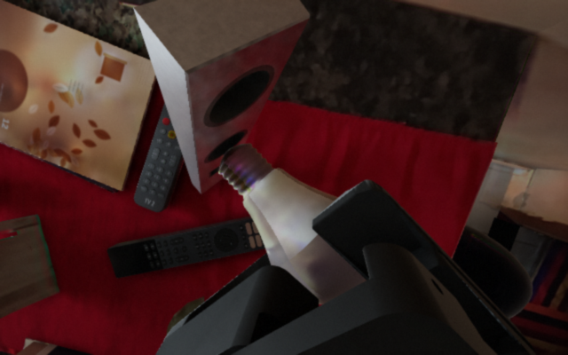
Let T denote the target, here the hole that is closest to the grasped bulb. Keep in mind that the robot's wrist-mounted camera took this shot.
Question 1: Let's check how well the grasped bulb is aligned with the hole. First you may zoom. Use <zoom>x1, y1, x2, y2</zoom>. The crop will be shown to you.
<zoom>140, 80, 320, 260</zoom>
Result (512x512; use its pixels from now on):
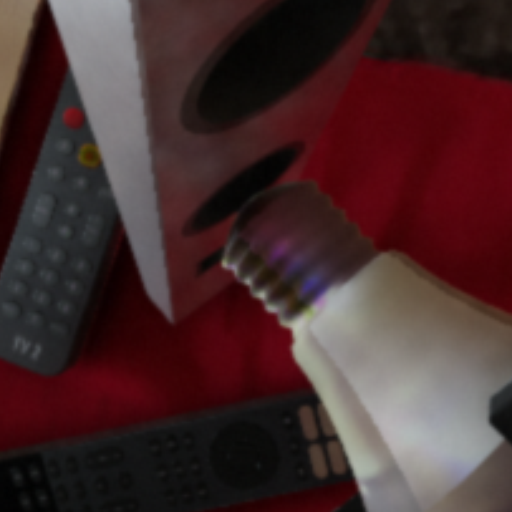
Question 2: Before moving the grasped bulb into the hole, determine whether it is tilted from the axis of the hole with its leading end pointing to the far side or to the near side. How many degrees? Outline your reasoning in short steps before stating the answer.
If it were straight, the grasped bulb would be seen about 80° from end-on
It's seen about 73° from end-on
Its tail end leans 80 - 73 = 7° to the near side, so its leading end points to the far side
Answer: 7 degrees to the far side
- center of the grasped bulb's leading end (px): (252, 204)
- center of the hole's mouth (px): (245, 189)
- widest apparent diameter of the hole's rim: 130 px
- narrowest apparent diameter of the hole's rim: 27 px
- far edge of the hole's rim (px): (253, 199)
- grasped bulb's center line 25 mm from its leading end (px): (333, 288)
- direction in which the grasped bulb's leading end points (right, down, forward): [-0.70, -0.72, 0.03]
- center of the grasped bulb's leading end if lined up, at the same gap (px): (258, 205)
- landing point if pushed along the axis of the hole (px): (239, 188)
